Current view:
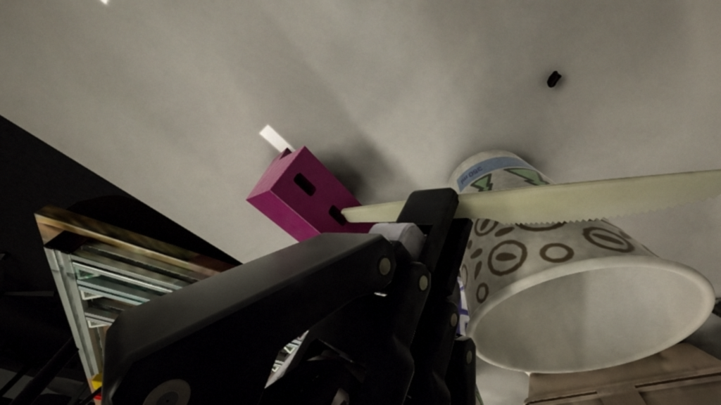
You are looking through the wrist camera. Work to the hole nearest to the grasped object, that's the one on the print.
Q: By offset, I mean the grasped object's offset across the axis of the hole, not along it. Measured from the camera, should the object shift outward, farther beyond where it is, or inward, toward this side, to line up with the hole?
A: Inward

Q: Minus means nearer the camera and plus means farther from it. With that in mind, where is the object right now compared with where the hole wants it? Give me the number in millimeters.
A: +5.4 mm

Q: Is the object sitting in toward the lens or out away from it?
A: out

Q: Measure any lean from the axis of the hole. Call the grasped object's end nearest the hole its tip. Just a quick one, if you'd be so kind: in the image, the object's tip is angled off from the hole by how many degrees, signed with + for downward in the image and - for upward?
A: -4°
